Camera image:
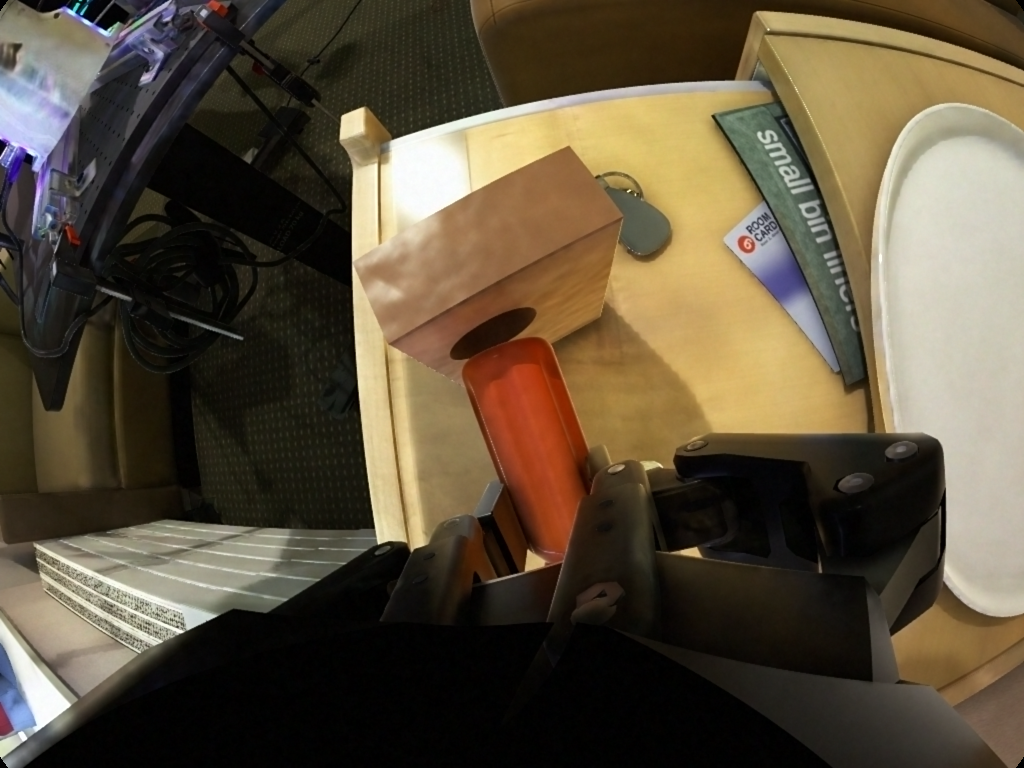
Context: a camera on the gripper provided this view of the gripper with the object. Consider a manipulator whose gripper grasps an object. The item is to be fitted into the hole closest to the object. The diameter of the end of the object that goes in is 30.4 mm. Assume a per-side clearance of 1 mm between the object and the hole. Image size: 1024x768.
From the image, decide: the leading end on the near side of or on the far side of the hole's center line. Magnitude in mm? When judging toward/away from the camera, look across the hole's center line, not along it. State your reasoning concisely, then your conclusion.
Leading end at (502, 349), hole at (493, 334)
Gap along the axis ≈ 6.7 mm
Pushed straight in, it lands at (492, 332)
Its miss has a component of 2.9 px to the near side
Scale that way ≈ 0.91 px/mm
Offset = 2.9 / 0.91 = 3.2 mm
Answer: 3.2 mm to the near side
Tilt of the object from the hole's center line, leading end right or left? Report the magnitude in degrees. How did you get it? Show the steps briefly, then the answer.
Leading end at (502, 349)
50 mm back along its center line: (554, 496)
If it were straight, that would be at (577, 488)
The difference has a component of 24.5 px left
At about 3.2 px/mm, that's 24.5 / 3.2 = 7.7 mm
Its back end leans asin(7.7 / 50) = 9° that way, so its leading end points right
Answer: 9° right
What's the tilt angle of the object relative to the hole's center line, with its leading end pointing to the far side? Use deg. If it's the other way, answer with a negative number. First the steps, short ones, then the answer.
If it were straight, the object would be seen about 75° from end-on
It's seen about 81° from end-on
Its back end leans 81 - 75 = 6° to the far side, so its leading end points to the near side
Answer: -6
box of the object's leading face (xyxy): [461, 333, 541, 364]
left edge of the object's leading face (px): (462, 364)
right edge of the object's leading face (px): (542, 335)
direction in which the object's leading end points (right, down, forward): [-0.33, -0.94, 0.08]
